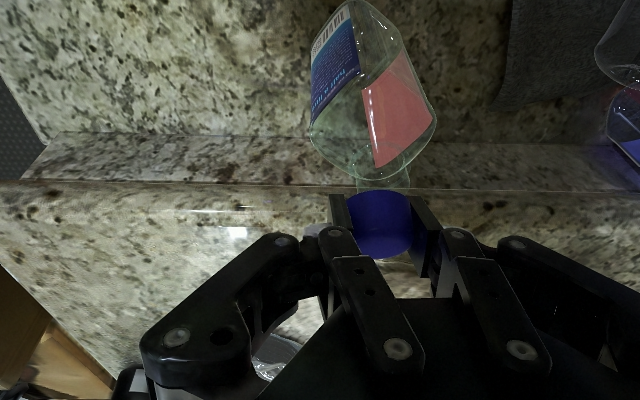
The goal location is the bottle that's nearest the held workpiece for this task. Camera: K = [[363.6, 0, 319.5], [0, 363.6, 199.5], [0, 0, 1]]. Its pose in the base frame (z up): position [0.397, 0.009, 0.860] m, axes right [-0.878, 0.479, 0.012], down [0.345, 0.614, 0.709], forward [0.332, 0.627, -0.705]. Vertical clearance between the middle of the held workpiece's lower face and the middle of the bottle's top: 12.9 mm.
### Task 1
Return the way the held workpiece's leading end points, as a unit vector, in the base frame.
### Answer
[-0.11, -0.19, -0.98]

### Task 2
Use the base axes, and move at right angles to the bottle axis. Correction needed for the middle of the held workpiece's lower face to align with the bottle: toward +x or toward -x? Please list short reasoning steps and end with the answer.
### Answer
Move to the right ≈ 5.5 mm, along [-0.97, 0.26, 0.00]
Move further from the camera ≈ 0.4 mm, along [0.26, 0.97, 0.00]
x: 5.5 × -0.97 + 0.4 × 0.26 = -5.2 mm
Answer: -x

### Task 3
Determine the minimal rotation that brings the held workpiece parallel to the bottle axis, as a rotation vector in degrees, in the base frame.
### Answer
[11, -6, 0]

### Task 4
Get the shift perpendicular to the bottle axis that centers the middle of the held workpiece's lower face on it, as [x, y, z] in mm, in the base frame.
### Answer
[-5.2, 1.8, 0.0]

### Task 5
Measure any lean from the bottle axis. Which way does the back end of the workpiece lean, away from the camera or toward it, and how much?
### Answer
Away from the camera, 12 degrees.

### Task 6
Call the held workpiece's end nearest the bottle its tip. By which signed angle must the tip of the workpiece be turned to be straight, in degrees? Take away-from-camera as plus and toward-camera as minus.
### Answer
+12°
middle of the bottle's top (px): [383, 187]
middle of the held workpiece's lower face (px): [375, 208]
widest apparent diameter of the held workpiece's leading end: 69 px
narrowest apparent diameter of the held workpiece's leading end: 35 px
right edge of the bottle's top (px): [410, 182]
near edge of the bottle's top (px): [380, 167]
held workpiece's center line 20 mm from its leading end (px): [379, 248]
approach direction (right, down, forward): [-0.01, -0.71, 0.70]
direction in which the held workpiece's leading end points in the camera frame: [-0.01, -0.85, 0.53]
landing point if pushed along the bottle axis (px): [372, 188]
